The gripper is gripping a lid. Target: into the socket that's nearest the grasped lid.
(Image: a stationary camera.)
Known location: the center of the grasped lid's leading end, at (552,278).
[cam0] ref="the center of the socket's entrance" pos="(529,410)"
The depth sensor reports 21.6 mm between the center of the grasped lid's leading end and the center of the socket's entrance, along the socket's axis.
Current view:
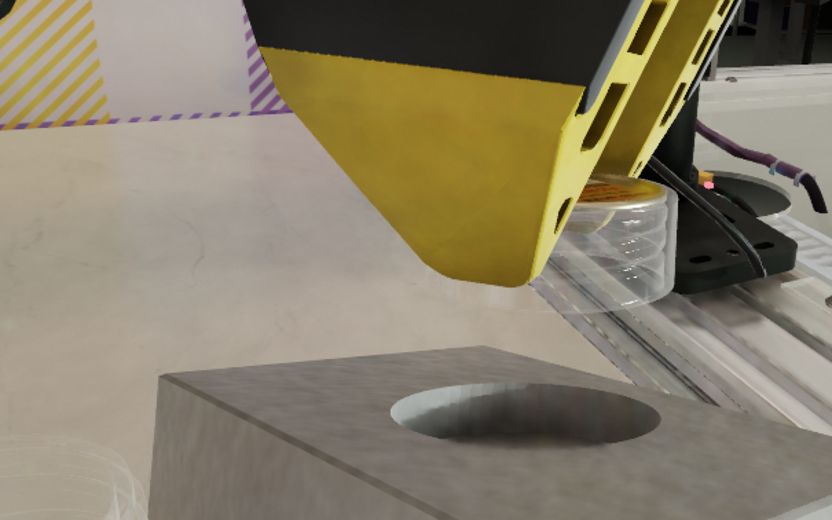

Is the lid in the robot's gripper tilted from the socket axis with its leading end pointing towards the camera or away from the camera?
away

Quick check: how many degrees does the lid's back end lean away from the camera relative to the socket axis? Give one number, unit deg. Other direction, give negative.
-10

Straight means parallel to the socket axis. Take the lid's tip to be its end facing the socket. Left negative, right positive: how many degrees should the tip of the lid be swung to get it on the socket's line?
-2°

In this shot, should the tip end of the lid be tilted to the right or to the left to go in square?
It should be tilted to the left.

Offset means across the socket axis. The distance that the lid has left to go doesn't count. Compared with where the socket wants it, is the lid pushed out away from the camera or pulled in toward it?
Pulled in
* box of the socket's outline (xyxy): [390, 382, 660, 448]
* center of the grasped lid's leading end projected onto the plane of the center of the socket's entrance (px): (542,414)
